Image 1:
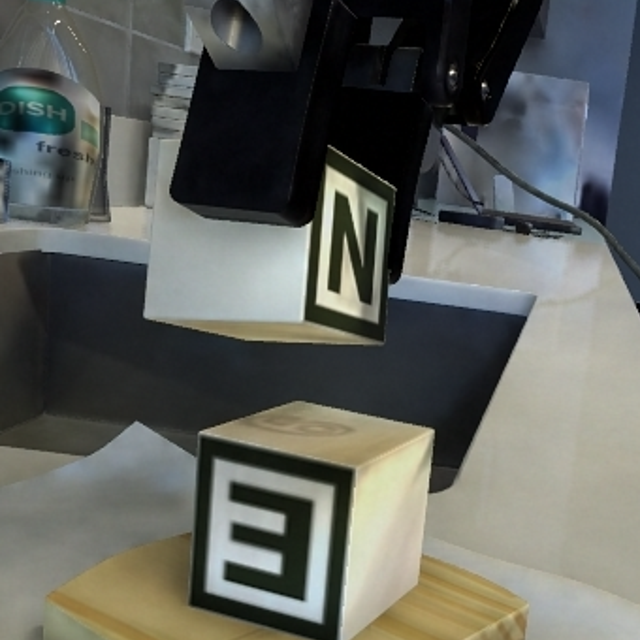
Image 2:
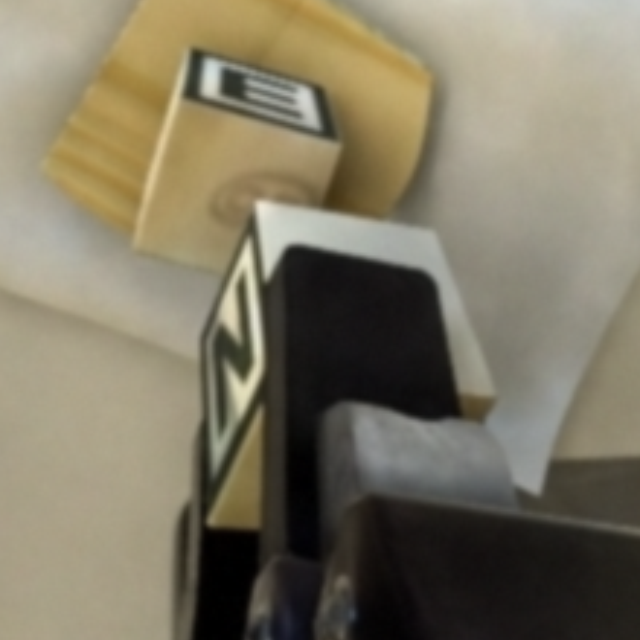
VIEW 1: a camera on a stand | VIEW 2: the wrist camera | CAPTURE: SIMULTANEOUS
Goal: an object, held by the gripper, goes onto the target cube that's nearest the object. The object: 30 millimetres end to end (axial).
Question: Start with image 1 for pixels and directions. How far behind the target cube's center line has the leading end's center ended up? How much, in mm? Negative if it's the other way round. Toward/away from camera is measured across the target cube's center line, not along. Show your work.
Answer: Image 1: leading end at [271, 333], target cube at [324, 429]
Image 2: leading end at [315, 284], target cube at [237, 199]
Let g be the gap along the axis, d the offset away from image 1's camera, and s the offset to the right in image 1
s ≈ -10.0 mm
In image 1 it looks 16.4 mm out along the axis: 0.96 g + 0.27 d + 0.01 s = 16.4
In image 2 it looks 13.3 mm out along the axis: 0.44 g + 0.87 d + 0.22 s = 13.3
Solving: g = 14.2 mm, d = 10.6 mm
Answer: 10.6

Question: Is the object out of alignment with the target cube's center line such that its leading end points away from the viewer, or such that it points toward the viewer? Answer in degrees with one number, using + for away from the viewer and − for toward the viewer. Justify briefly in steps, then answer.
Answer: If it were straight, the object would be seen about 80° from end-on
It's seen about 96° from end-on
Its tail end leans 96 - 80 = 16° away from the viewer, so its leading end points toward the viewer
Answer: -16

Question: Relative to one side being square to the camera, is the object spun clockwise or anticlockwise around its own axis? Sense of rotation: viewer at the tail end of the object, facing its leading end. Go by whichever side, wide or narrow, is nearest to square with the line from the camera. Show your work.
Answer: Across its leading end, its midline runs from [198, 330] to [347, 335]
Square to the camera, that would run from [180, 324] to [357, 341]
So it's rolled about 33° clockwise
Answer: clockwise
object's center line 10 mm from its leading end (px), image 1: [276, 277]
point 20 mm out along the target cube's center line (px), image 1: [333, 315]
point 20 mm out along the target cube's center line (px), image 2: [237, 261]
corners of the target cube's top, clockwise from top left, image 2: [177, 97], [346, 143], [293, 296], [128, 256]
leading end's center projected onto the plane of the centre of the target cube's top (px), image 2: [308, 239]
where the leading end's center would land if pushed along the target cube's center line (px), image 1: [265, 410]
